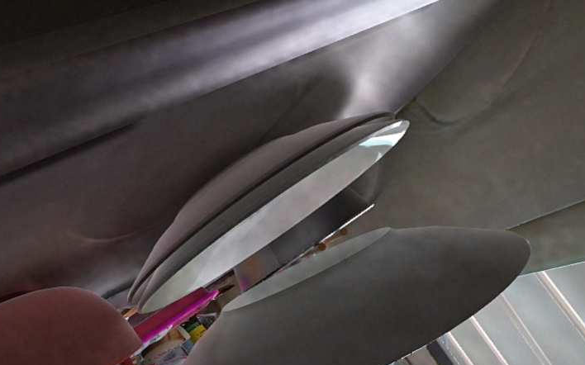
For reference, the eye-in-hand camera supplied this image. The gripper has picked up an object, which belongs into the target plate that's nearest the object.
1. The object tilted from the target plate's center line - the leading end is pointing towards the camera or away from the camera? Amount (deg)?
towards, 3°
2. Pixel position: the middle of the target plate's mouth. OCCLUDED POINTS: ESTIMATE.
[269, 228]
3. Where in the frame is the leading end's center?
[302, 268]
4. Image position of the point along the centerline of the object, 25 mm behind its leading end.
[321, 307]
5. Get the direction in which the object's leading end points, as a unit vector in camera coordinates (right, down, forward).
[-0.45, -0.89, -0.02]
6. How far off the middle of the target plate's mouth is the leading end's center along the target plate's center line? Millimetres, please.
33.2 mm
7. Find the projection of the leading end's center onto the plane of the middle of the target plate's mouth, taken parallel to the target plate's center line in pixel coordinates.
[269, 221]
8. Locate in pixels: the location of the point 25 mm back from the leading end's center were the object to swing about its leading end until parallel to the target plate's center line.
[327, 304]
